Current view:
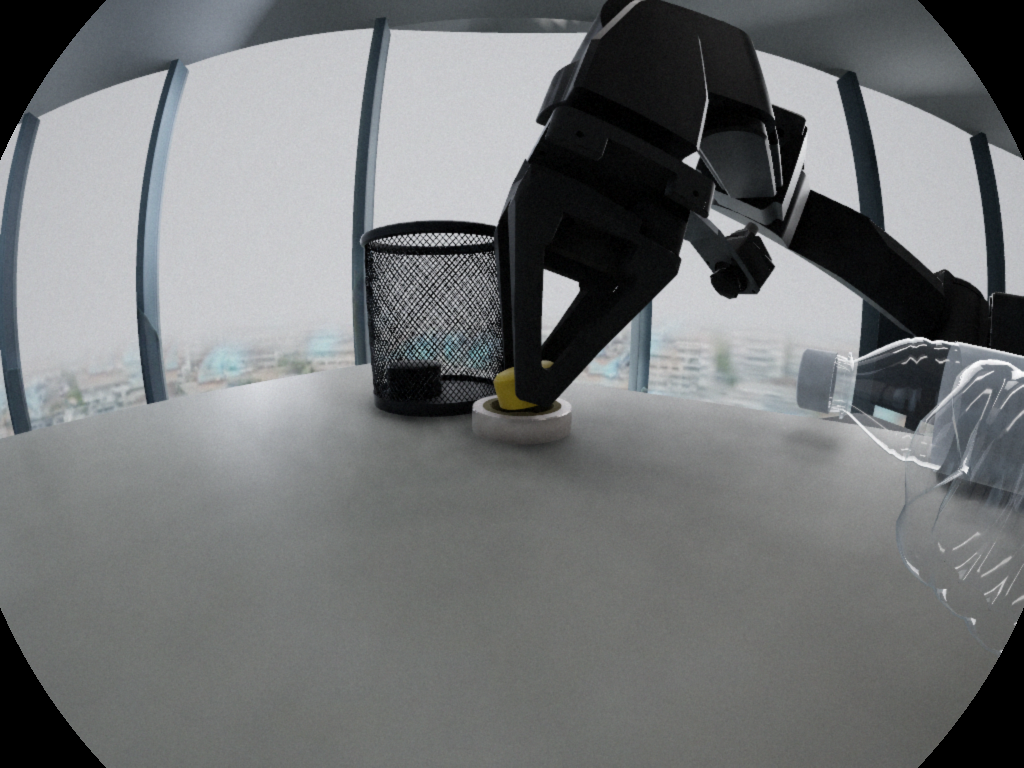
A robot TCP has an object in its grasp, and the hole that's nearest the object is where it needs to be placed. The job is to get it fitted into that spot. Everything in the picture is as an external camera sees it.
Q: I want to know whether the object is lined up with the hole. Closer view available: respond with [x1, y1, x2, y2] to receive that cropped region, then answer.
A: [460, 350, 620, 510]
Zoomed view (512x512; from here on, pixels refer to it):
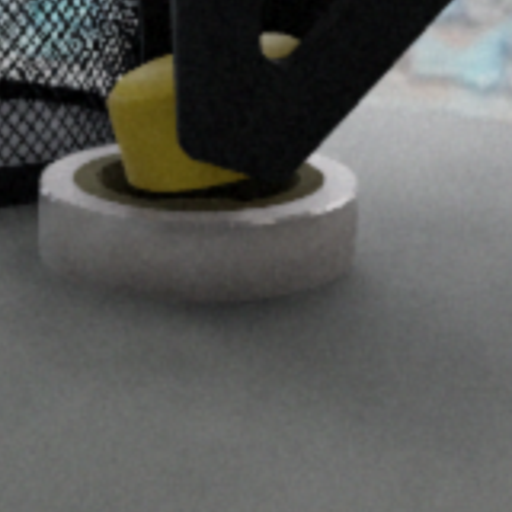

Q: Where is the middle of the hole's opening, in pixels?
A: (198, 175)

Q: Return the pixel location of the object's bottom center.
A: (228, 150)

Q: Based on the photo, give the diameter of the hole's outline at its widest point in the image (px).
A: 204 px

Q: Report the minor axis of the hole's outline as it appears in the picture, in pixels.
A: 53 px

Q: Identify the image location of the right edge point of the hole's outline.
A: (300, 176)

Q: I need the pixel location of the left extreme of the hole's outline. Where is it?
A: (96, 174)

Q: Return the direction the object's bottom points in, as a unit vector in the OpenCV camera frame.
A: [0.25, 0.94, 0.23]

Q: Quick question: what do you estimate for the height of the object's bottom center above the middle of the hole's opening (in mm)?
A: 6.4 mm

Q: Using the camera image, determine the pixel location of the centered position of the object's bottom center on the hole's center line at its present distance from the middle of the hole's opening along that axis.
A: (199, 133)

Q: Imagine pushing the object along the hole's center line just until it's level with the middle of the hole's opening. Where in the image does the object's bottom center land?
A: (227, 195)

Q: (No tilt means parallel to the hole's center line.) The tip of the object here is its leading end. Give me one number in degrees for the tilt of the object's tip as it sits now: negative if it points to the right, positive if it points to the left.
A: -14.7°

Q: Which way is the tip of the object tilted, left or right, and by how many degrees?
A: Right, 14.7 degrees

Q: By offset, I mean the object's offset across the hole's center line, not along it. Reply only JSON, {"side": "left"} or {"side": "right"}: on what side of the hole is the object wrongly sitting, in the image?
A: {"side": "right"}

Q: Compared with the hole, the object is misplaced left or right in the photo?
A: Right

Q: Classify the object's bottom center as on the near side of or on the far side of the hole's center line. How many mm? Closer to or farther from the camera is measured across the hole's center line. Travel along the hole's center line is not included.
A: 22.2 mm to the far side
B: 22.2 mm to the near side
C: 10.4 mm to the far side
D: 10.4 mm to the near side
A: D
